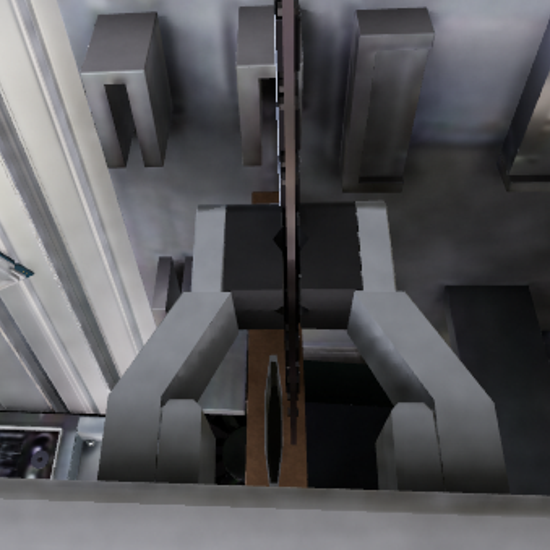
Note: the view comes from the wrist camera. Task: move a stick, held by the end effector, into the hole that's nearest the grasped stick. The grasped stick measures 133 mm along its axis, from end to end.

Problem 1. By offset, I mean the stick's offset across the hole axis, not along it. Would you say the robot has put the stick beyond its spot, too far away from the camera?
Yes
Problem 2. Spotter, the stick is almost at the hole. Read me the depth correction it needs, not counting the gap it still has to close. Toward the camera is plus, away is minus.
+7 mm
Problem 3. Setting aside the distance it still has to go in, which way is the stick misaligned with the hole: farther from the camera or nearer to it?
Farther
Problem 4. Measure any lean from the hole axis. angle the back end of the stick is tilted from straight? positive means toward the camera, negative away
-4°
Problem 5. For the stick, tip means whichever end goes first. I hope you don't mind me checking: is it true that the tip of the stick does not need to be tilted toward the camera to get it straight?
Yes
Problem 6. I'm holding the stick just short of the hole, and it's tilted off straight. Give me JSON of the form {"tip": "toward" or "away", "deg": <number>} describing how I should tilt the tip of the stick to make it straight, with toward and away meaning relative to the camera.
{"tip": "away", "deg": 4}
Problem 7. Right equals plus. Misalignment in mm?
5 mm
